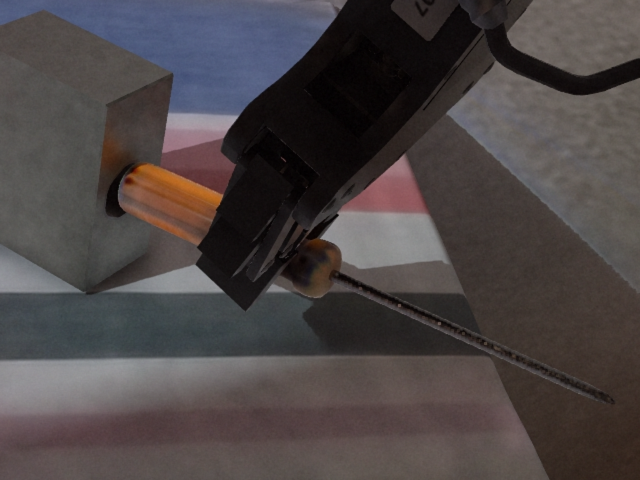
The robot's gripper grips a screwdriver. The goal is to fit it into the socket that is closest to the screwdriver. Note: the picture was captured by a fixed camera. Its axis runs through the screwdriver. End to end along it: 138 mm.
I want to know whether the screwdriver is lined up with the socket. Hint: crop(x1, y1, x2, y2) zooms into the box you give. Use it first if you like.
crop(60, 110, 210, 260)
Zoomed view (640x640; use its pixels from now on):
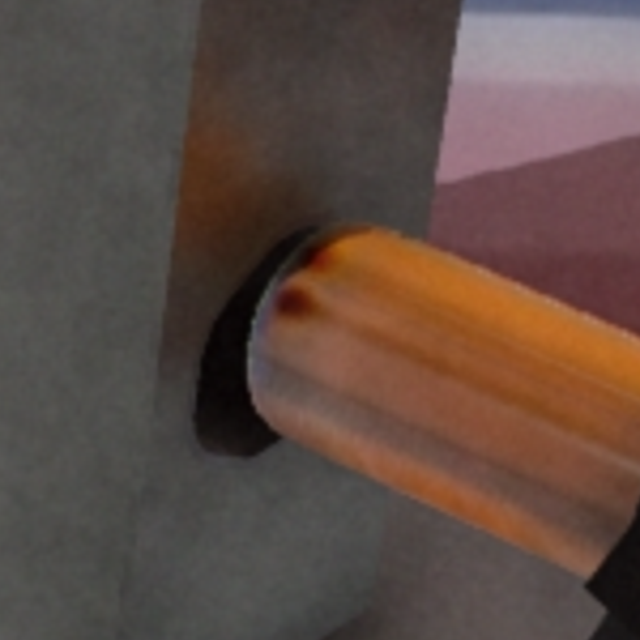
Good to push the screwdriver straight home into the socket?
No. Swing the screwdriver's tail end 3 deg down in the image, pivoting on its leading end. Move the screwdriver 2 mm down in the image and 2 mm farther from the camera. Then push it straight in.
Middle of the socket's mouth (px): (278, 343)
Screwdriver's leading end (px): (293, 312)
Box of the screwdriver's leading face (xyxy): [228, 216, 357, 408]
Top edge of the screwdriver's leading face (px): (338, 219)
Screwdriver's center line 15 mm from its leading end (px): (488, 400)
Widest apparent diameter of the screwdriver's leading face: 206 px
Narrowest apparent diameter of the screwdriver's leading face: 106 px
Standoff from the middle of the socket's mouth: 1 mm
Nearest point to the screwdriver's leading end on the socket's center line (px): (289, 349)
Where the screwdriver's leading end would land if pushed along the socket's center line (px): (282, 306)
